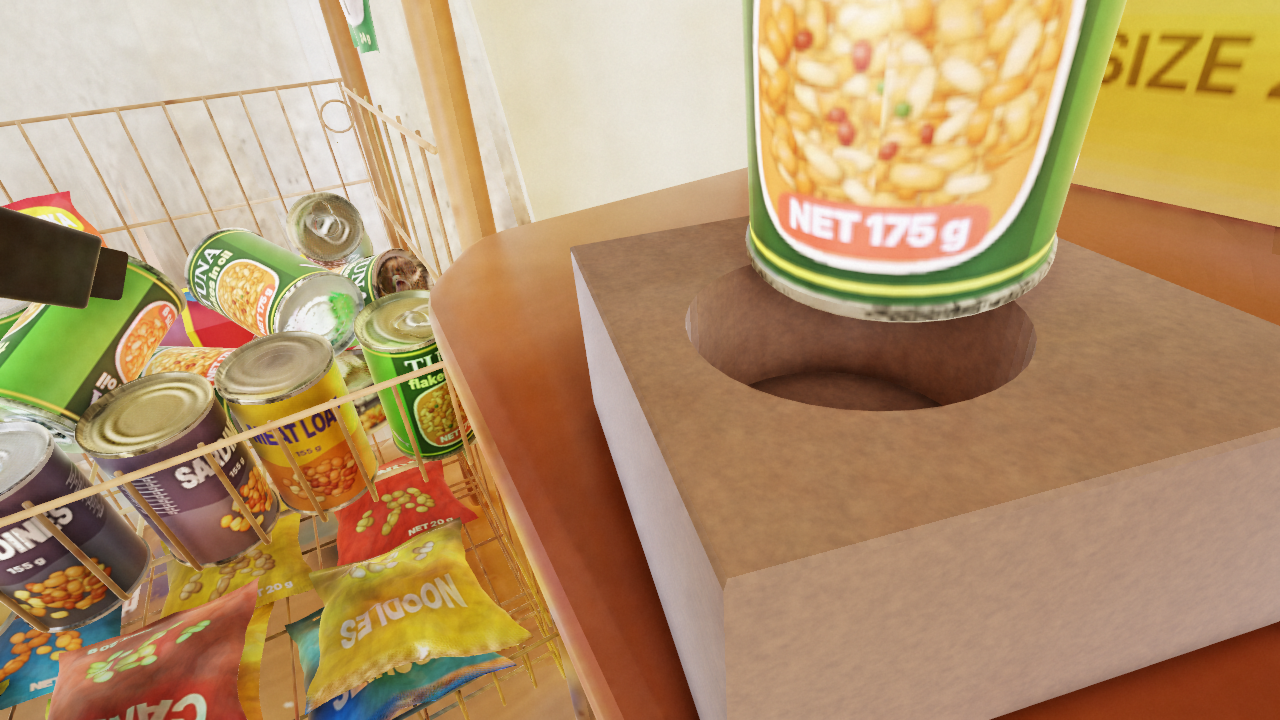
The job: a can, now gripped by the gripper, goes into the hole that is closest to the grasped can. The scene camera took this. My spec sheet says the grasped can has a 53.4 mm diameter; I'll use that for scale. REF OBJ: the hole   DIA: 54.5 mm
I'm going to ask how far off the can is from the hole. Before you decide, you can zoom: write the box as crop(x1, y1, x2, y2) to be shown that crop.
crop(590, 0, 1190, 600)
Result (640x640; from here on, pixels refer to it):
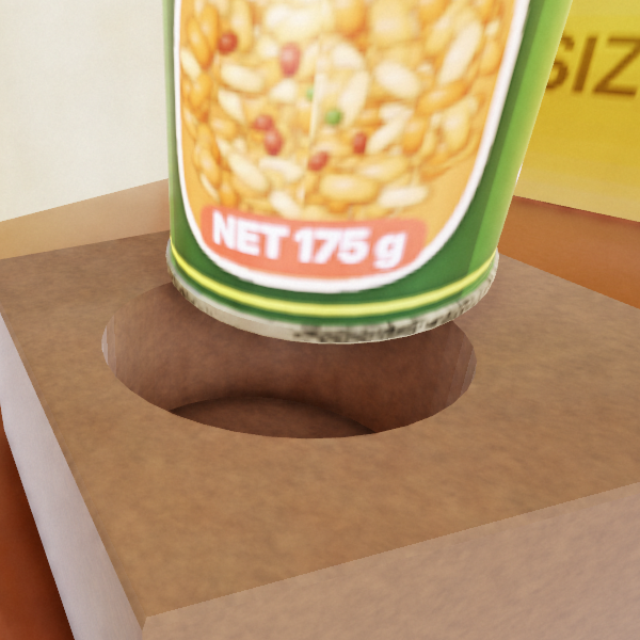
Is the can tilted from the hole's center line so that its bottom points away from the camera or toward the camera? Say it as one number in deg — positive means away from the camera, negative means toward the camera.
9
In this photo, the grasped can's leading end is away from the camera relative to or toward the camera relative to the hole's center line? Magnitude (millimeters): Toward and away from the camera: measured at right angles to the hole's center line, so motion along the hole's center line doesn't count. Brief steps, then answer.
Bottom at [318, 255], hole at [275, 335]
Gap along the axis ≈ 4.6 mm
Pushed straight in, it lands at [315, 279]
Its miss has a component of 57.8 px away from the camera
Scale that way ≈ 2.52 px/mm
Offset = 57.8 / 2.52 = 22.9 mm
Answer: Away, 22.9 mm
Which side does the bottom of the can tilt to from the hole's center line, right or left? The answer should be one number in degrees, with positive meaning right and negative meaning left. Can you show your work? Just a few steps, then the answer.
Bottom at [318, 255]
30 mm back along its center line: [340, 78]
If it were straight, that would be at [342, 71]
The difference has a component of 1.6 px left
At about 7.1 px/mm, that's 1.6 / 7.1 = 0.2 mm
Its top leans asin(0.2 / 30) = 0° that way
Answer: 0
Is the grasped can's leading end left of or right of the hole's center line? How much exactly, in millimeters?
Right, 5.4 mm
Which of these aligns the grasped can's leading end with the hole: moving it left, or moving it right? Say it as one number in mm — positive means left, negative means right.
5.4
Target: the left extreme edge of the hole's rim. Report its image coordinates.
[107, 322]
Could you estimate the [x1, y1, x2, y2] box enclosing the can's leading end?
[166, 190, 493, 345]
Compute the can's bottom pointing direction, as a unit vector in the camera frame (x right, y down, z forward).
[0.15, 0.76, 0.63]
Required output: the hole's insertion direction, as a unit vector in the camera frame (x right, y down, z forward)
[0.09, 0.85, 0.52]
